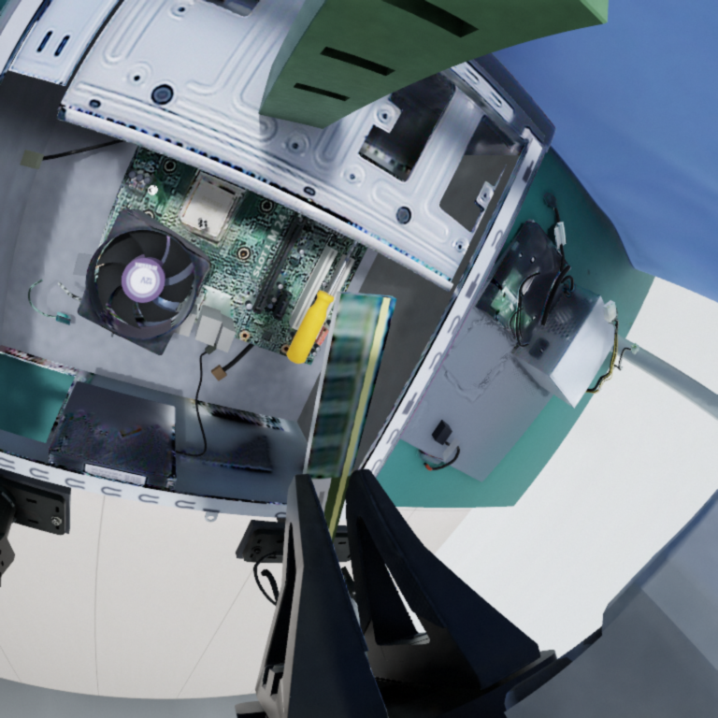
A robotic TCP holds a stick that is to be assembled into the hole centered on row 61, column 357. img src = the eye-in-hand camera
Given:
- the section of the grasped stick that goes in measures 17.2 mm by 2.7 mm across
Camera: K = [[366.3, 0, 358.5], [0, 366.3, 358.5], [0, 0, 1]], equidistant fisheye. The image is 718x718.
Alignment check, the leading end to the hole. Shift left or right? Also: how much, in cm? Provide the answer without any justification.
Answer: 1.78 cm left
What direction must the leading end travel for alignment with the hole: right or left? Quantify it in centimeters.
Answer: 1.78 cm left
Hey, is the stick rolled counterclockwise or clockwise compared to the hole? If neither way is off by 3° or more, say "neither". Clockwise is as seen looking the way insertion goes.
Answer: clockwise
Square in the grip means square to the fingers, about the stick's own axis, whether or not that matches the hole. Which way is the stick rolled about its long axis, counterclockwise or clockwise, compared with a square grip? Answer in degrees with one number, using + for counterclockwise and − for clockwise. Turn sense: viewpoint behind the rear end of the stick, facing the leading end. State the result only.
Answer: -6
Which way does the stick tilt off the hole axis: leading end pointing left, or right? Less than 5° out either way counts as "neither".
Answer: neither
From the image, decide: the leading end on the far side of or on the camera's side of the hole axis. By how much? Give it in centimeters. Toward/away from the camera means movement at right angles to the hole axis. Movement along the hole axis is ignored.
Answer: 0.75 cm to the camera's side
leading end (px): x=367, y=294
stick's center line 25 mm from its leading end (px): x=349, y=377
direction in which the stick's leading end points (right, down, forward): [0.20, -0.91, -0.36]
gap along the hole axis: 6.57 cm
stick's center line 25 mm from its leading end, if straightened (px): x=347, y=377
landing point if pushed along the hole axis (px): x=424, y=66
